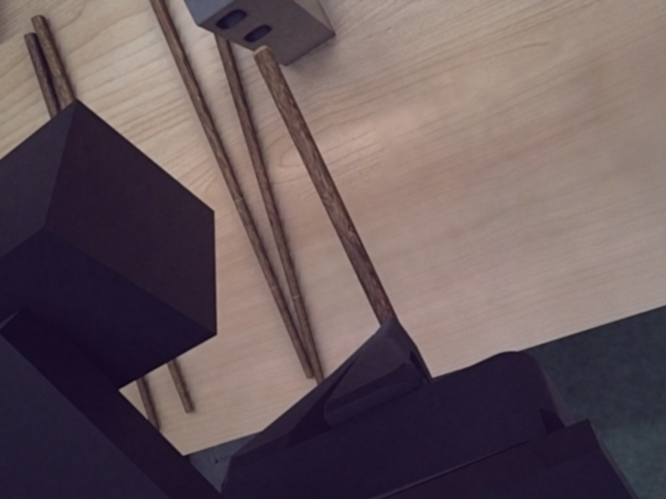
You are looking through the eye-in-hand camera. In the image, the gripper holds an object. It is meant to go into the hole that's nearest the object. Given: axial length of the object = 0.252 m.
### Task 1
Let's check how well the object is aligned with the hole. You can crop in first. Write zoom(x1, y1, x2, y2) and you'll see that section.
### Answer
zoom(170, 0, 340, 170)
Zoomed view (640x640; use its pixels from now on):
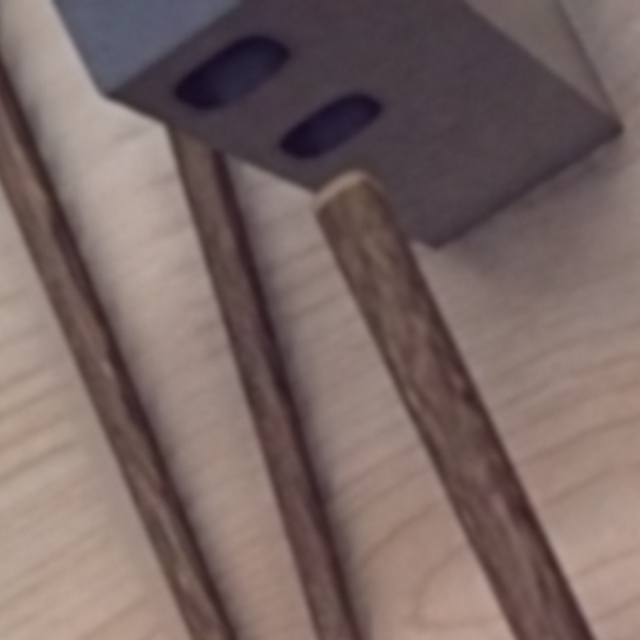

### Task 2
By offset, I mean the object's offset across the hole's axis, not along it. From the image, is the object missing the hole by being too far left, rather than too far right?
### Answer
No

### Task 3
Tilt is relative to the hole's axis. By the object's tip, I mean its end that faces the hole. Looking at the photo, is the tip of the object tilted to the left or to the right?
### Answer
To the right.

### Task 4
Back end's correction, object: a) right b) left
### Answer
a

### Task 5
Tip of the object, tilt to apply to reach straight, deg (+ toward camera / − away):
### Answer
18°

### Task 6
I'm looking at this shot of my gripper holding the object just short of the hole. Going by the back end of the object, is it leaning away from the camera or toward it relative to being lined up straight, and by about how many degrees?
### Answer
Toward the camera, 18°

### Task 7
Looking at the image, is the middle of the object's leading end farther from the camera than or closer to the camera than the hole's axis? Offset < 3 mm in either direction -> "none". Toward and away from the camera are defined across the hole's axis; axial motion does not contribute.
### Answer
none
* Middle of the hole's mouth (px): (232, 73)
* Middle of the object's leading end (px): (346, 196)
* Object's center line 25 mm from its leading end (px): (433, 382)
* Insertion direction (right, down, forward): [-0.45, -0.89, 0.01]
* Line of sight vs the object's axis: 52°
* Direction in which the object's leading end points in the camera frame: [-0.39, -0.86, 0.32]
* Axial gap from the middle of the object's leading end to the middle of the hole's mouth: 16.9 mm
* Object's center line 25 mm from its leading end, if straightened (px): (453, 407)
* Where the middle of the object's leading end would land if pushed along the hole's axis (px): (273, 53)
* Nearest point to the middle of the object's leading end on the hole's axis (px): (305, 216)
